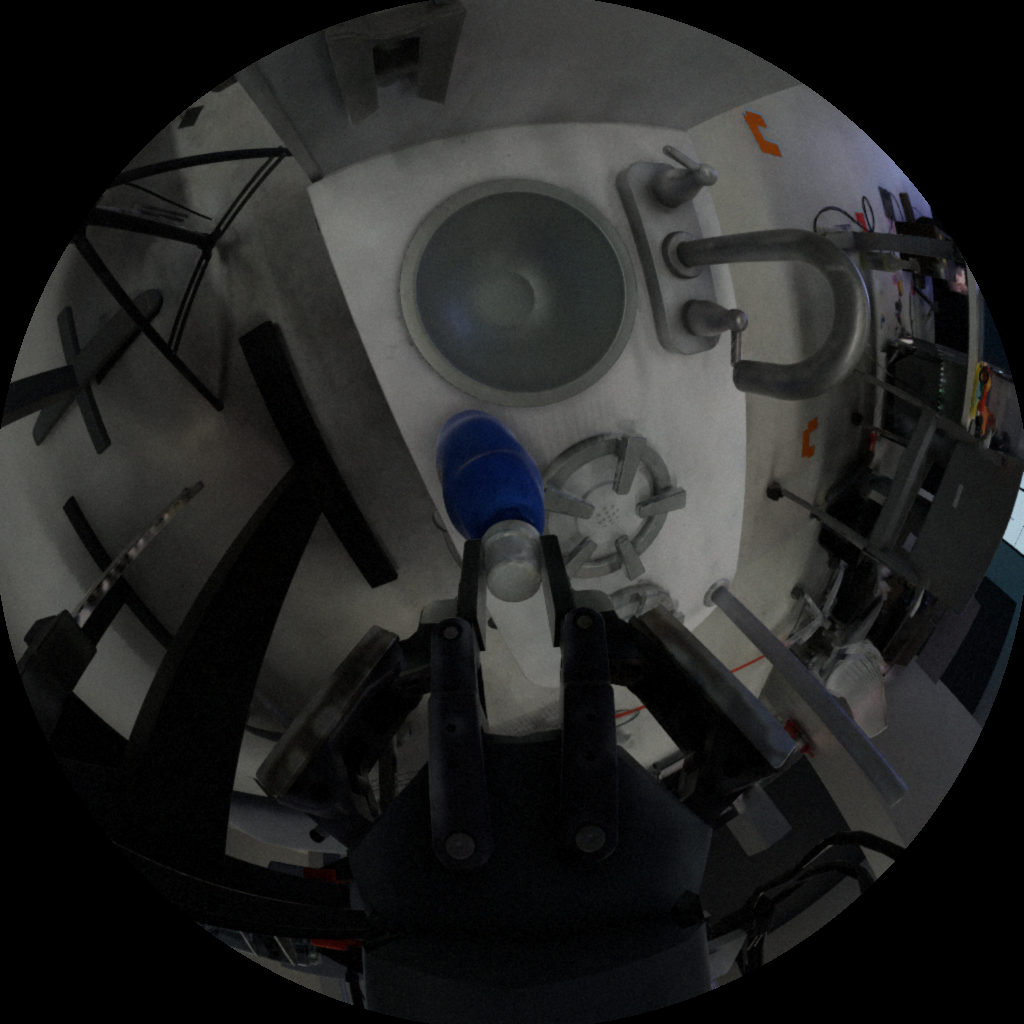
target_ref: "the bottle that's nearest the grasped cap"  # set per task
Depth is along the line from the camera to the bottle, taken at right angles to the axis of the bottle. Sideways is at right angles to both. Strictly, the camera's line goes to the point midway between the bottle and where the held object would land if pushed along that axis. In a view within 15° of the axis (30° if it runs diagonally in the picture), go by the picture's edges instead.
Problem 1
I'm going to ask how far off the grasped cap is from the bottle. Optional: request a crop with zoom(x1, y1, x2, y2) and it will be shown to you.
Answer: zoom(460, 490, 570, 600)
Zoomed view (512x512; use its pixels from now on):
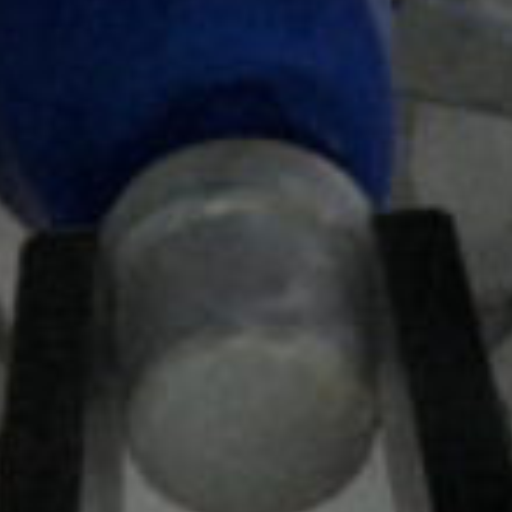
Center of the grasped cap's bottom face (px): (240, 261)
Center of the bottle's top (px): (252, 212)
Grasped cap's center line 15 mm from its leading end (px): (248, 366)
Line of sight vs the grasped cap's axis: 33.5°
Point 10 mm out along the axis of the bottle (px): (281, 272)
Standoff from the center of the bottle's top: 8.1 mm
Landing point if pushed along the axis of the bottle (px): (218, 213)
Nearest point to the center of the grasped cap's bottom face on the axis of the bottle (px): (275, 260)

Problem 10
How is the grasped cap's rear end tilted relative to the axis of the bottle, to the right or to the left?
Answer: Left

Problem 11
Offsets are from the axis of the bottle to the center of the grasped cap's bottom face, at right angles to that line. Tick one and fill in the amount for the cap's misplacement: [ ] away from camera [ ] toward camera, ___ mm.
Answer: Toward camera, 1.5 mm

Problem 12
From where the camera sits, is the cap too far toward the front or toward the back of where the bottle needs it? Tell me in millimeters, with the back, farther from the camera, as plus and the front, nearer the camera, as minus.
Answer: -1.5 mm
